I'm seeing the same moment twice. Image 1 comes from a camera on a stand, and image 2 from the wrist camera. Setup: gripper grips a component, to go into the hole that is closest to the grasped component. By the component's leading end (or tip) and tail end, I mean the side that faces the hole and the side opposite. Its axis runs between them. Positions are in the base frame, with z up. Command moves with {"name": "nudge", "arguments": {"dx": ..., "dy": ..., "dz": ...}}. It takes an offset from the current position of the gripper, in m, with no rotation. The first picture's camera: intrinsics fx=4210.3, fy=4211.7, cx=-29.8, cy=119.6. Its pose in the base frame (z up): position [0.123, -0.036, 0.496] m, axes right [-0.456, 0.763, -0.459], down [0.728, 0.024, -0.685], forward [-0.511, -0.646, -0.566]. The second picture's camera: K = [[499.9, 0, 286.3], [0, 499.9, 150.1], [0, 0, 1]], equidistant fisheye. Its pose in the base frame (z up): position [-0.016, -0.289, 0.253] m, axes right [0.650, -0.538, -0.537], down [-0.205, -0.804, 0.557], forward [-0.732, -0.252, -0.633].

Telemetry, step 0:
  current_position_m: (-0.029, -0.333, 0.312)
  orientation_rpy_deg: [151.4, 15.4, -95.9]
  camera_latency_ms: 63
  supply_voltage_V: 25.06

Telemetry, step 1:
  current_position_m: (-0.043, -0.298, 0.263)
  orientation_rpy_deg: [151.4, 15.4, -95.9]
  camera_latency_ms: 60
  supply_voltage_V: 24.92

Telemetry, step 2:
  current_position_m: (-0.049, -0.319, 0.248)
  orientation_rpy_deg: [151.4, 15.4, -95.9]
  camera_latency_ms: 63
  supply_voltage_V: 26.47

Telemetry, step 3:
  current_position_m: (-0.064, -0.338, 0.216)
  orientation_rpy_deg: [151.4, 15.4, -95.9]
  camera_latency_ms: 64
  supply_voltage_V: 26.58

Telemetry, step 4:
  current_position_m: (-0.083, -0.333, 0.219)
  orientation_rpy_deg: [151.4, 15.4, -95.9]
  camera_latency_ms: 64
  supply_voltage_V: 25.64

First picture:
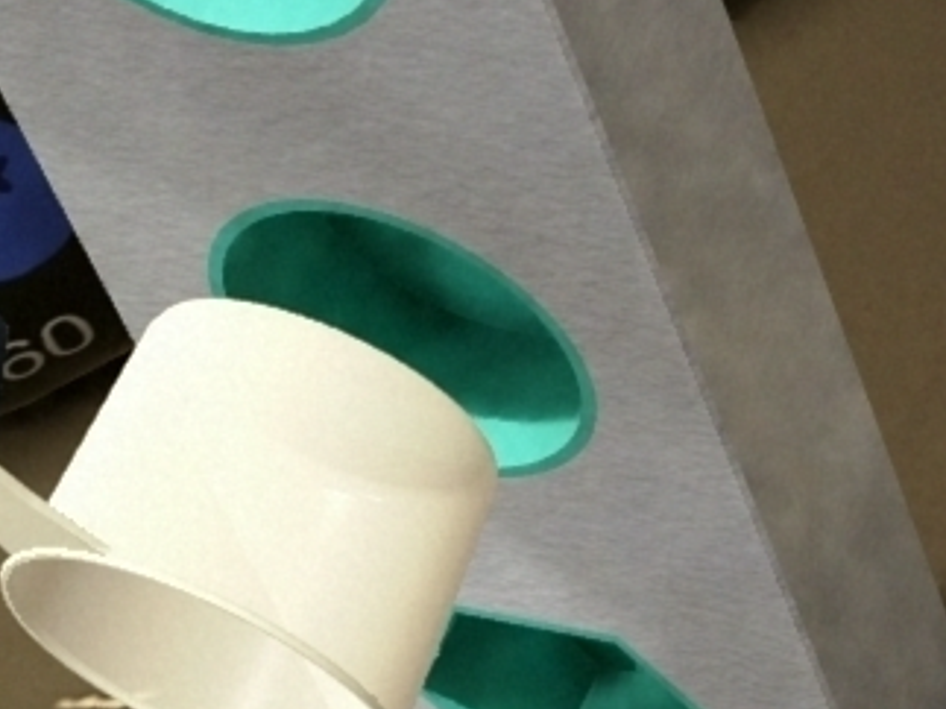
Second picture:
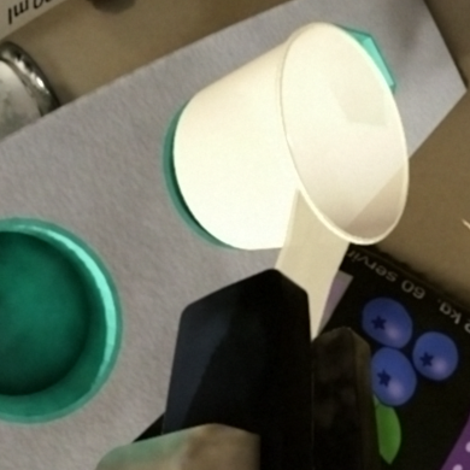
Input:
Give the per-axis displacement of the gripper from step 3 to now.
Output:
(-0.019, 0.005, 0.003)

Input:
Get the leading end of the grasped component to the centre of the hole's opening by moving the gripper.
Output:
{"name": "nudge", "arguments": {"dx": -0.019, "dy": -0.005, "dz": -0.012}}

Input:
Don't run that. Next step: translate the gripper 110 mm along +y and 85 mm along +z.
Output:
{"name": "nudge", "arguments": {"dx": 0.000, "dy": 0.110, "dz": 0.085}}
